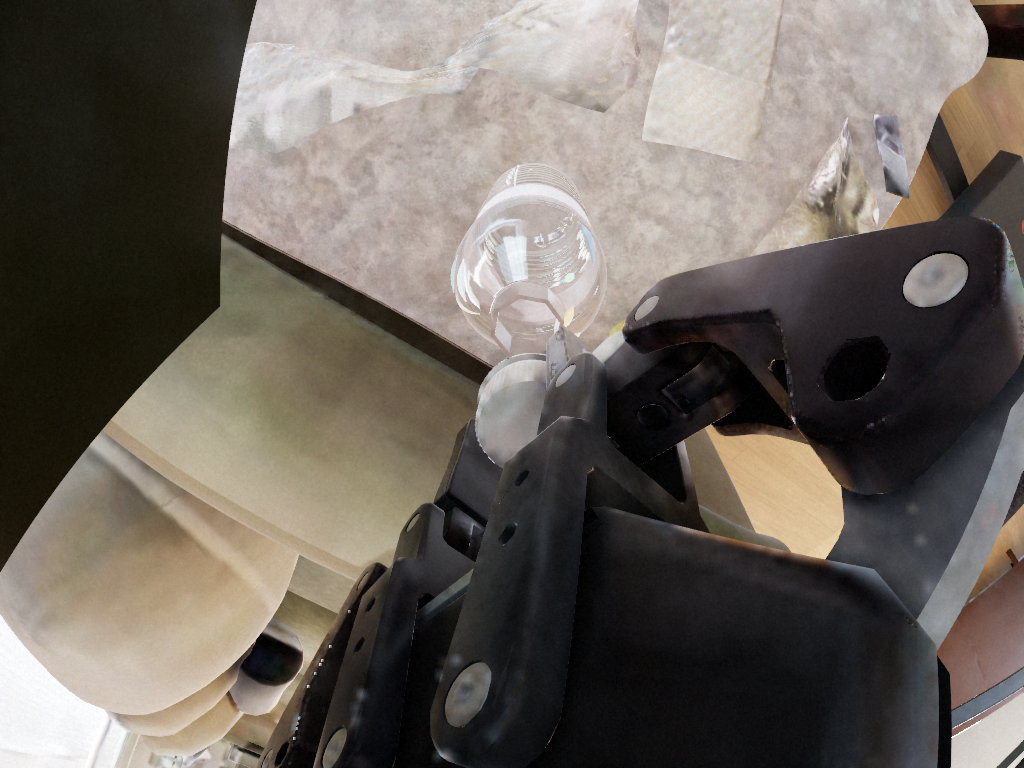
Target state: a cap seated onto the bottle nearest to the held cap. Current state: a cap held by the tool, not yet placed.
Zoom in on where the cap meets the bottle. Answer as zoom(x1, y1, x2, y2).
zoom(440, 260, 660, 480)
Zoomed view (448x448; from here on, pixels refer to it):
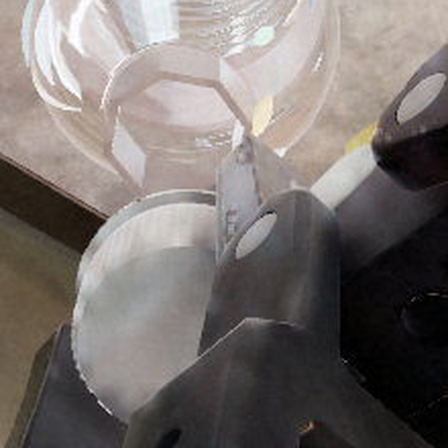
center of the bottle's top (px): (177, 140)
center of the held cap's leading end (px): (188, 295)
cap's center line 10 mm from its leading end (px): (186, 328)
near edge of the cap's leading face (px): (193, 188)
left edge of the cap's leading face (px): (76, 289)
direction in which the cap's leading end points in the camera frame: [0.05, -0.37, 0.93]
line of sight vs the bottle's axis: 27°
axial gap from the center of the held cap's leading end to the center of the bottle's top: 30.7 mm
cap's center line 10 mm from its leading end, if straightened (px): (186, 341)
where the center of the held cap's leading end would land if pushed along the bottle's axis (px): (191, 184)
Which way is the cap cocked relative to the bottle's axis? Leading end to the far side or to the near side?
far side
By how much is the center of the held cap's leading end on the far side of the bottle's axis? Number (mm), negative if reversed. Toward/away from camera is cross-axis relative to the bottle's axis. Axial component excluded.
7.9
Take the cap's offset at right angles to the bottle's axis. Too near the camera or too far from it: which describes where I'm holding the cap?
Too far from it.
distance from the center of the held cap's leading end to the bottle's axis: 8.3 mm
